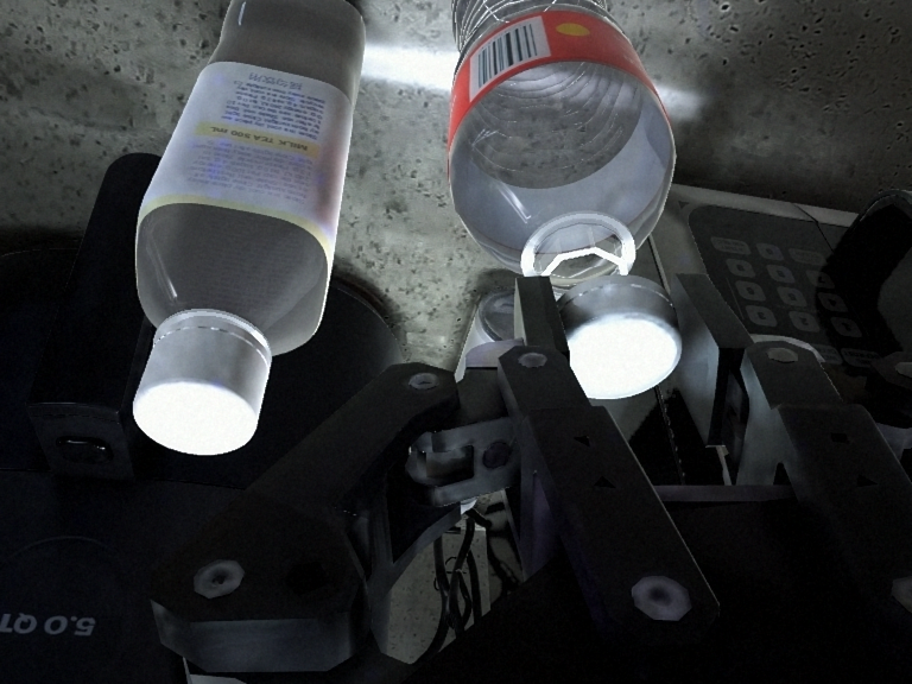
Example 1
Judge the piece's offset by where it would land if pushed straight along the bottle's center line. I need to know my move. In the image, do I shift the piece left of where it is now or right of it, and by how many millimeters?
Left of it, 3.8 mm
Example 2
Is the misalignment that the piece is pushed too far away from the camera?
No
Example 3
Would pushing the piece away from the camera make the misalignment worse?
No
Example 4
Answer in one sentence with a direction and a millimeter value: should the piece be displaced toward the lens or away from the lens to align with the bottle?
It should be displaced 6.3 mm away from the lens.
